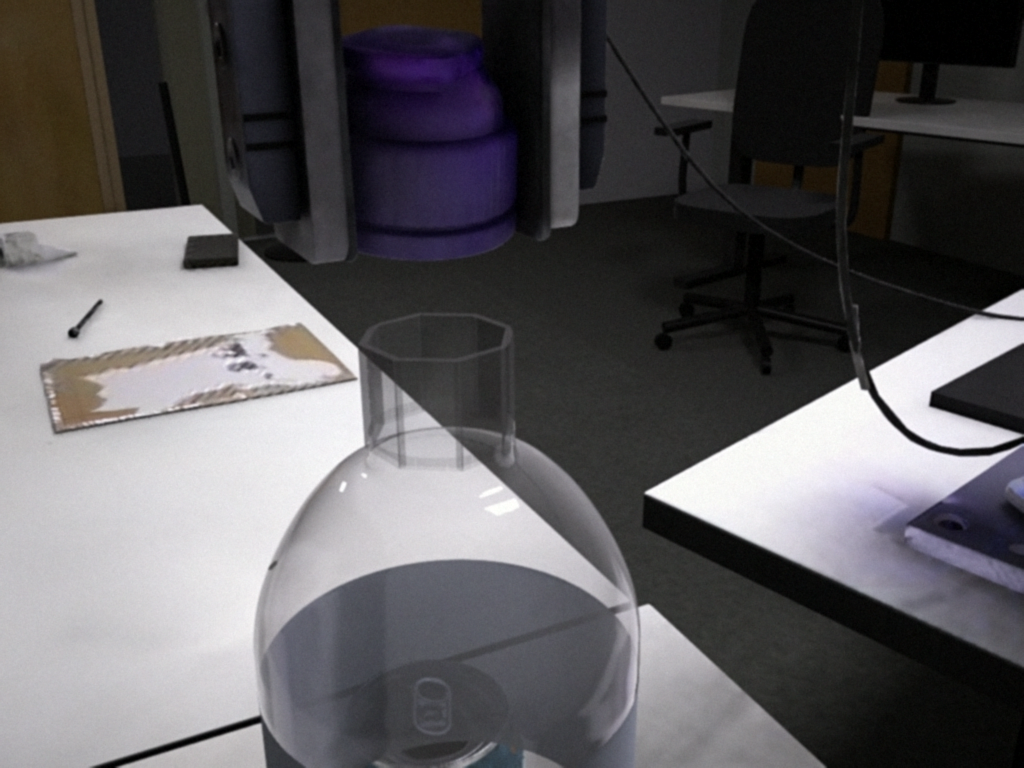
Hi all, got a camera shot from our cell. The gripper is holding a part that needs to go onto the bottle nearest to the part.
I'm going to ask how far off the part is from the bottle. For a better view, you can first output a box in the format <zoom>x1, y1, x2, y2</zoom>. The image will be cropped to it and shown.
<zoom>170, 0, 750, 580</zoom>
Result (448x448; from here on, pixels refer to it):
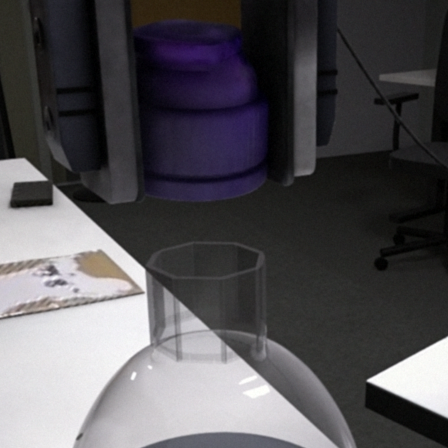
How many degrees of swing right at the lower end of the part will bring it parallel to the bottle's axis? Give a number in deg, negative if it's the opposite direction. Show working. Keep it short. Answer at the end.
Lower end at (189, 172)
20 mm back along its center line: (190, 75)
If it were straight, that would be at (185, 72)
The difference has a component of 4.9 px right
At about 5.12 px/mm, that's 4.9 / 5.12 = 1.0 mm
Its top leans asin(1.0 / 20) = 3° that way, so its lower end points left
So: 3
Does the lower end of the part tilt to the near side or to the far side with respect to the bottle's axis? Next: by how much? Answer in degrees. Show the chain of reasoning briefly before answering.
If it were straight, the part would be seen about 77° from end-on
It's seen about 70° from end-on
Its top leans 77 - 70 = 7° to the near side, so its lower end points to the far side
So: far side, 7°
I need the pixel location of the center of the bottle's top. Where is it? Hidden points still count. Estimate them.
(206, 258)
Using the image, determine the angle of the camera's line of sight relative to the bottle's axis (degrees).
71°
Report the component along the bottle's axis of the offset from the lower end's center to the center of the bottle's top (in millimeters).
19.5 mm
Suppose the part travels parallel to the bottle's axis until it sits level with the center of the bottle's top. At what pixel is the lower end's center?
(193, 261)
